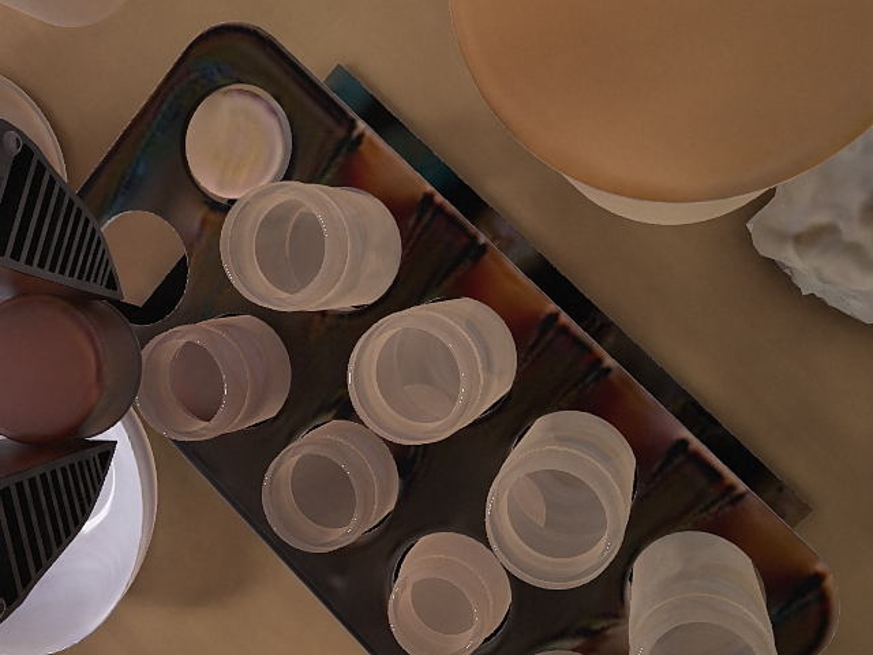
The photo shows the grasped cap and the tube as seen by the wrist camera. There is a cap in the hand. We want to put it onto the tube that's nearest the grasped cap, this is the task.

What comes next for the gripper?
Swing the cap's back end 4° toward the bottom of the picture and 8° to the far side, pivoting on its leading end. Shift the cap 9.0 mm toward the bottom of the picture and 11.0 mm to the near side. Then guide it straight on.
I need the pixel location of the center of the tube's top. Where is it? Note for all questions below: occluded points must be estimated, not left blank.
(180, 386)
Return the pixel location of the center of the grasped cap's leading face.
(74, 366)
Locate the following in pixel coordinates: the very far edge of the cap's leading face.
(7, 380)
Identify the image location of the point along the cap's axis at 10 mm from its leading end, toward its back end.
(46, 367)
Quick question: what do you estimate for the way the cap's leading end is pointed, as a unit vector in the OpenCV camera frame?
[0.12, 0.02, 0.99]
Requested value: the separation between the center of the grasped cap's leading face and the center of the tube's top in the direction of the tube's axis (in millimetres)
20.2
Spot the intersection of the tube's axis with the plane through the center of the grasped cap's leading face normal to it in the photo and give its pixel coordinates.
(127, 399)
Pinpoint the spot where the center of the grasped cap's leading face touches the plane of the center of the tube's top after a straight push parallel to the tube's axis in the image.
(131, 356)
